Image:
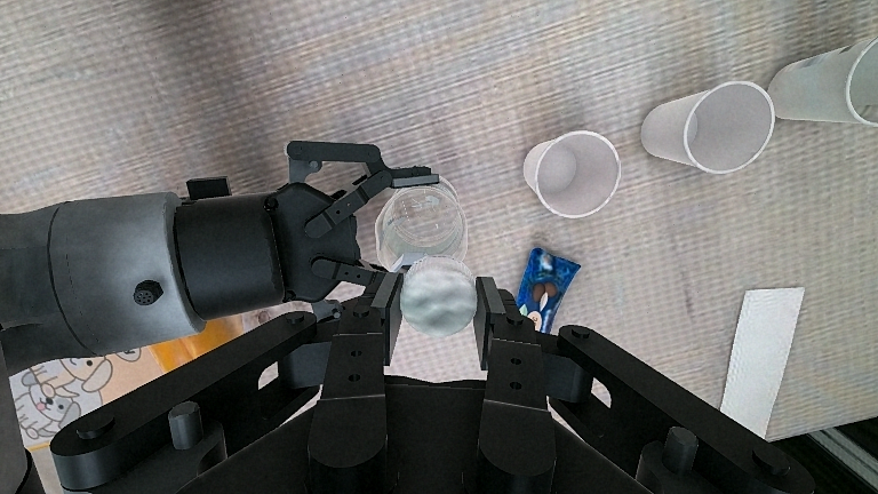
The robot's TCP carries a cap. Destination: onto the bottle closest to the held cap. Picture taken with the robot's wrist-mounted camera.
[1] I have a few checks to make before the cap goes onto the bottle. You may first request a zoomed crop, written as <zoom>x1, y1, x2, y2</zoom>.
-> <zoom>340, 160, 530, 350</zoom>
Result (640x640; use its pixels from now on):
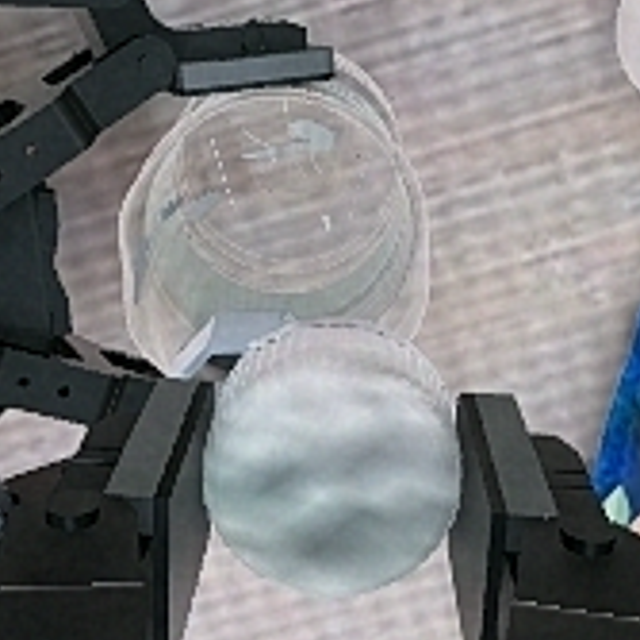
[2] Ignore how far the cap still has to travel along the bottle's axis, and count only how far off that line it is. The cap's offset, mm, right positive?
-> 11.2 mm
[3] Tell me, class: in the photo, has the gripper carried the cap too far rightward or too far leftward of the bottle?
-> It has carried it too far rightward.
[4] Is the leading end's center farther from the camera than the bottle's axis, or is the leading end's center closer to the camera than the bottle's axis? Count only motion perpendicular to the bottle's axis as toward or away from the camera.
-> closer
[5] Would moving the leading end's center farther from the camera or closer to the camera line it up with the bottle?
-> farther
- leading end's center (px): (334, 429)
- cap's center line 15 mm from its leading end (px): (331, 479)
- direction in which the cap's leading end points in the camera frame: [0.02, -0.29, 0.96]
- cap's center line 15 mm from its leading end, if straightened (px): (335, 477)
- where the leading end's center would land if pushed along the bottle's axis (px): (334, 413)
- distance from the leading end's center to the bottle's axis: 11.5 mm
